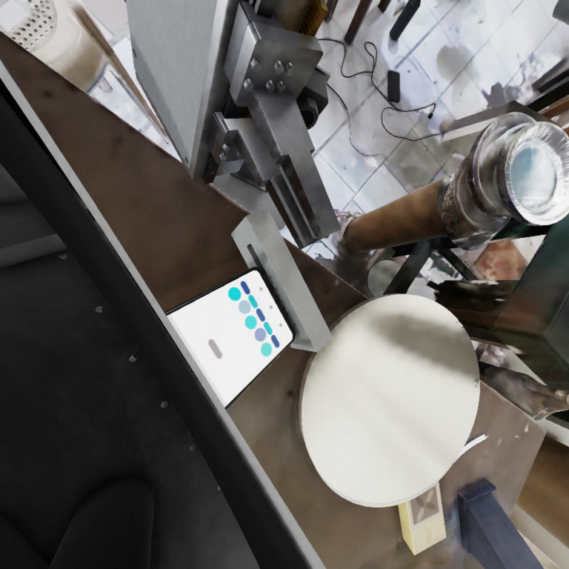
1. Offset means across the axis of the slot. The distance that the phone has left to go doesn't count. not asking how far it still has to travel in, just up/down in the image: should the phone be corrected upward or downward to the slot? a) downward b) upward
b

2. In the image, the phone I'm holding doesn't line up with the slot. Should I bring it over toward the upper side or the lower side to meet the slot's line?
upper

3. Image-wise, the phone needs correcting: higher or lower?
Higher

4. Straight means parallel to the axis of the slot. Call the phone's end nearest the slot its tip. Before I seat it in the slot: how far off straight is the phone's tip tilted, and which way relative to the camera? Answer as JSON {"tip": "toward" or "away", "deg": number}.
{"tip": "away", "deg": 8}

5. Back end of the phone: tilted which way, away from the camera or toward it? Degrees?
Toward the camera, 8°
